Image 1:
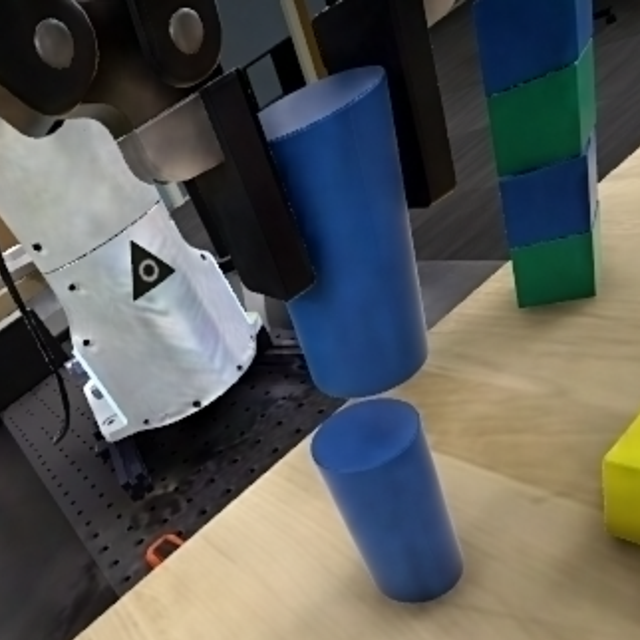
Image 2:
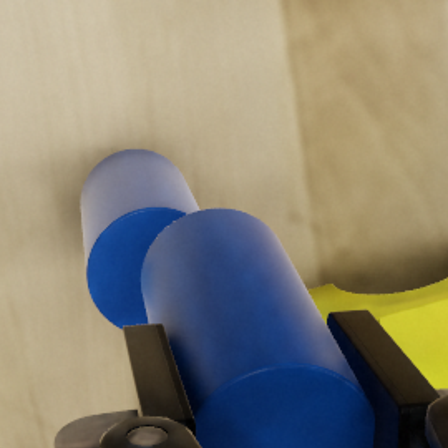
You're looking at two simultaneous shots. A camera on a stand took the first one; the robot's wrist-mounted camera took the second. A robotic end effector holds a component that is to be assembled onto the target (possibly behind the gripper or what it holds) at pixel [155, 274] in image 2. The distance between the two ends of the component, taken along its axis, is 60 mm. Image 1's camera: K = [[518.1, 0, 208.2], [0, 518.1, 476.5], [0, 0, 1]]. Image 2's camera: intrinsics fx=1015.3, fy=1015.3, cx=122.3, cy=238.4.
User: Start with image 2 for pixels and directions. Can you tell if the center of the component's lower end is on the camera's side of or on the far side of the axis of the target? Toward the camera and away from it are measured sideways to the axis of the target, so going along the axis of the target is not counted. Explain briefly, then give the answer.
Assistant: Image 2: leading end at (213, 275), target at (155, 274)
Image 1: leading end at (368, 361), target at (362, 432)
Let g be the gap along the axis, d the offset away from image 2's camera, and s the offset to the right in image 2
s ≈ 11.3 mm
In image 2 it looks 3.4 mm out along the axis: 0.34 g + 0.94 d - 0.07 s = 3.4
In image 1 it looks 16.6 mm out along the axis: 0.8 g - 0.45 d + 0.4 s = 16.6
Solving: g = 14.6 mm, d = -0.8 mm
=> Camera's side
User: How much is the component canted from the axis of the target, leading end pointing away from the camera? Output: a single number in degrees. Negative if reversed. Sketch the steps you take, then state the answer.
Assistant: If it were straight, the component would be seen about 21° from end-on
It's seen about 28° from end-on
Its tail end leans 28 - 21 = 7° away from the camera, so its leading end points towards the camera
=> -7
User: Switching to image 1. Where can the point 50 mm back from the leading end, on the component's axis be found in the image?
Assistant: (316, 159)
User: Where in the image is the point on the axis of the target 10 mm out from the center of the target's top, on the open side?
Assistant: (350, 403)
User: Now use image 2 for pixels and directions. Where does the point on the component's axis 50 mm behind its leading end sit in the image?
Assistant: (267, 415)
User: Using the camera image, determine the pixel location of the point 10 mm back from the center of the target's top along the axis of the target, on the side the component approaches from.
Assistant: (159, 290)
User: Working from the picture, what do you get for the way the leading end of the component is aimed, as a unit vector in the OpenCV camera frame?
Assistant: [-0.08, -0.40, 0.91]
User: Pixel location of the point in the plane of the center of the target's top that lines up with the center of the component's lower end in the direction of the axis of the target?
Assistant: (203, 252)
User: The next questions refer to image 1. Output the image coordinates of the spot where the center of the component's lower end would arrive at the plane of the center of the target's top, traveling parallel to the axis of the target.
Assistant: (383, 404)
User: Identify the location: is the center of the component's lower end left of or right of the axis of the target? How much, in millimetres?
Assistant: Right, 7.6 mm
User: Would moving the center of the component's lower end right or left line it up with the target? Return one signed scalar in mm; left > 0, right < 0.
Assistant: 7.6
